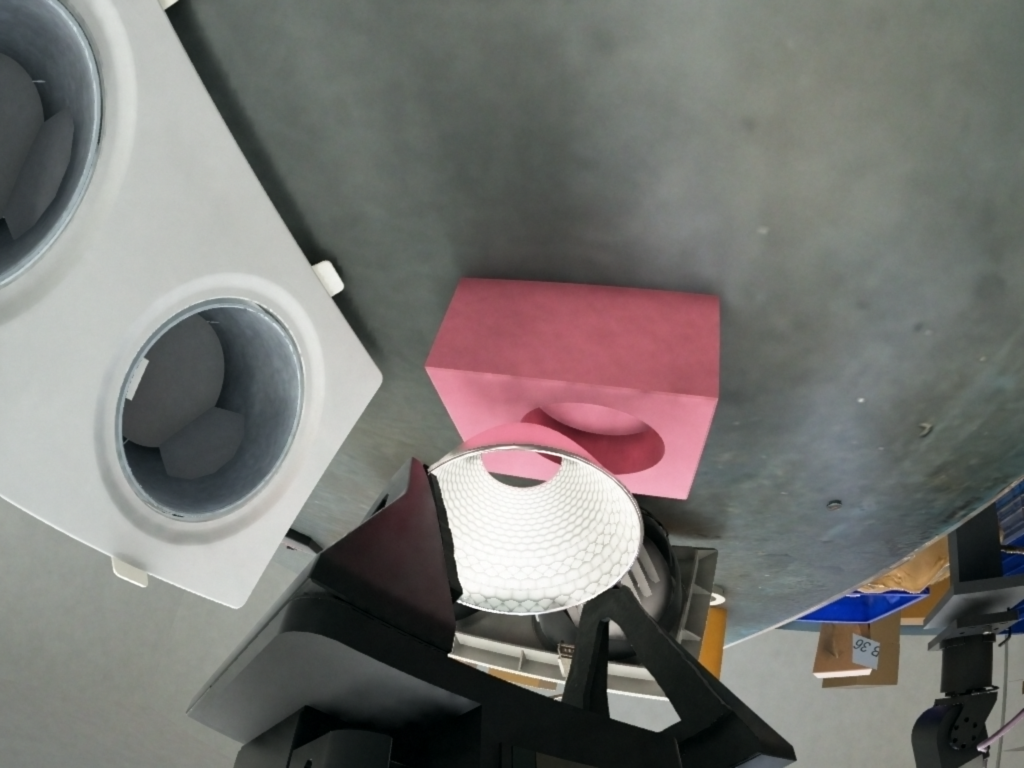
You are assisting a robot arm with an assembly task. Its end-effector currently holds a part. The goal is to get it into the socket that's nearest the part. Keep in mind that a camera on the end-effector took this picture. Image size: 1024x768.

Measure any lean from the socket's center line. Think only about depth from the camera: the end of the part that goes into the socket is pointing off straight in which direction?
Away from the camera

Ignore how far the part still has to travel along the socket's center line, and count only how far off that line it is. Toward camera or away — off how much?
1 mm toward the camera.

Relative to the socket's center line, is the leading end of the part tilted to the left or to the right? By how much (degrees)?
Left, 9.5°

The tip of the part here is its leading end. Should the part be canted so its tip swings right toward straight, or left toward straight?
Right
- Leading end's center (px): (521, 457)
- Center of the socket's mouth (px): (591, 442)
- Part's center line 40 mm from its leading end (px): (518, 542)
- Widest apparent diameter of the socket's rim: 148 px
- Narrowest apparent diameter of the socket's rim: 68 px
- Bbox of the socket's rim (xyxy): [519, 402, 664, 474]
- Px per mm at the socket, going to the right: 2.7
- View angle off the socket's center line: 63.3°
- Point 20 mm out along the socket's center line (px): (581, 493)
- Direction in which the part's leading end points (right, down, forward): [0.04, -0.51, 0.86]
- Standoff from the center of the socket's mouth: 12 mm
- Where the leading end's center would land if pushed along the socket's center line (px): (529, 427)
